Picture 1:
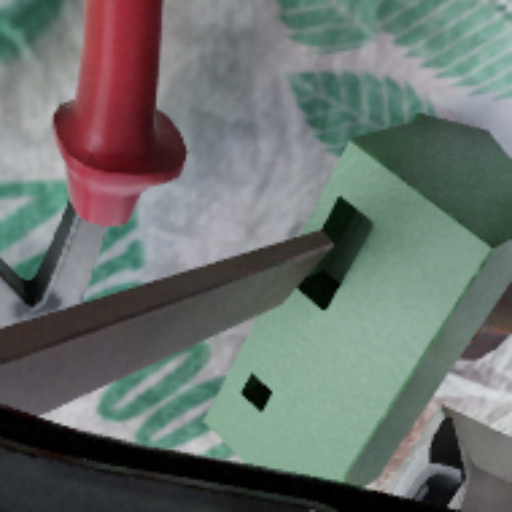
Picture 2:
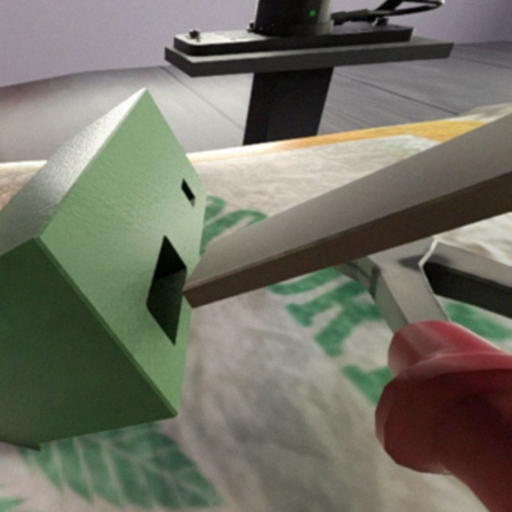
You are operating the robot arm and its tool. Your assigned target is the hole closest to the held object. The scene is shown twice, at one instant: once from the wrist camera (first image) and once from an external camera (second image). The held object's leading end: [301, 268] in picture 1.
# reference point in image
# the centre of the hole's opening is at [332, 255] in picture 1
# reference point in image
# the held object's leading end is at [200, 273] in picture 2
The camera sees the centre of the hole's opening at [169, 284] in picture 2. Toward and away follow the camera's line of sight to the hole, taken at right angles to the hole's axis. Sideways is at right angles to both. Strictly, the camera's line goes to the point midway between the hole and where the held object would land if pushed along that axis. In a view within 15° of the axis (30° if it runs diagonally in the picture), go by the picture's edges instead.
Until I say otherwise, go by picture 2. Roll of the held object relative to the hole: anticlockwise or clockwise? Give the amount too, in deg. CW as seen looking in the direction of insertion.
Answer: 9° clockwise
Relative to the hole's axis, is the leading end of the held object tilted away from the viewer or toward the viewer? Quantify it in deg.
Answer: 11° away
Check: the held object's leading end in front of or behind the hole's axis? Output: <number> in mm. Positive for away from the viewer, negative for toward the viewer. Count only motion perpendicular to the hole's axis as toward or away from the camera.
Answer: +5.7
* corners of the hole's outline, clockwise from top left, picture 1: [339, 195], [375, 223], [325, 312], [292, 284]
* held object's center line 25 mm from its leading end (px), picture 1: [250, 288]
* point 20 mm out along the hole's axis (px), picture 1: [280, 276]
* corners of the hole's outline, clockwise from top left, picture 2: [164, 232], [187, 267], [174, 346], [144, 306]
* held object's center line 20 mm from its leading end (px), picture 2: [291, 239]
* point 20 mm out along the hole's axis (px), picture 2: [263, 248]
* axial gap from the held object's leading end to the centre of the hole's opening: 5.2 mm
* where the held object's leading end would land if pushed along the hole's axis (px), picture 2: [178, 281]
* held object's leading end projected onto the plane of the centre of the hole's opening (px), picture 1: [313, 262]
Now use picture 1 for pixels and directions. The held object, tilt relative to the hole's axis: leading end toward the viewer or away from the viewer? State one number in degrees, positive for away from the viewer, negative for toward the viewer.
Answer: +11
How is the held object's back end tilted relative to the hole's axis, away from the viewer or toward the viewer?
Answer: toward
